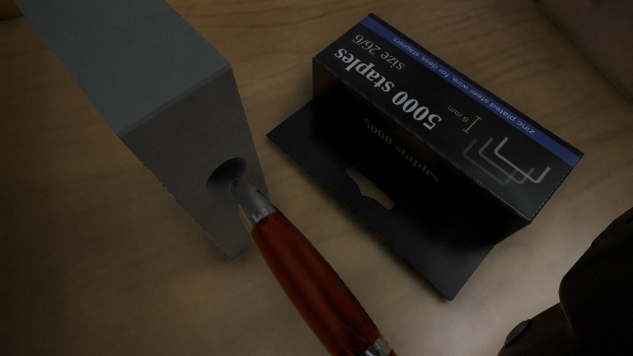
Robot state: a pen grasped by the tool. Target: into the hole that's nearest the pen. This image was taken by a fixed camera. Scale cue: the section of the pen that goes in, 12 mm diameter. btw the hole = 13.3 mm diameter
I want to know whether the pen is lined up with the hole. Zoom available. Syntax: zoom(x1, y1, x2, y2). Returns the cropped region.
zoom(200, 110, 410, 320)
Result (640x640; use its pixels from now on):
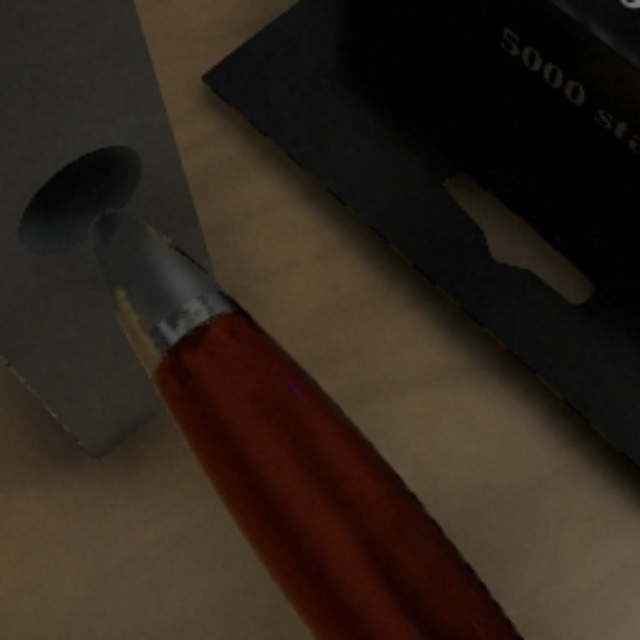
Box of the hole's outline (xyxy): [18, 145, 141, 254]
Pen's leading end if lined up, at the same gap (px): (100, 221)
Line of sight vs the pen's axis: 64°
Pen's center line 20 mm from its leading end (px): (235, 392)

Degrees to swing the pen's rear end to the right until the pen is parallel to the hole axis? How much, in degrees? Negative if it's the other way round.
+4

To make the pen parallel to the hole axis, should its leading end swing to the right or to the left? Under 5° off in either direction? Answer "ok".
ok
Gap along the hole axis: 3 mm
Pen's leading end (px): (104, 220)
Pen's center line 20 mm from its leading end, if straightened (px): (246, 381)
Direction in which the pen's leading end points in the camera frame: [-0.62, -0.72, 0.33]
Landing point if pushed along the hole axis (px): (86, 200)
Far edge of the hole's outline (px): (104, 226)
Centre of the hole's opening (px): (82, 201)

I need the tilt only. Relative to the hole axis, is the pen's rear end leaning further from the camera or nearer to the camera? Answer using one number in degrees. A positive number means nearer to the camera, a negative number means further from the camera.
-1
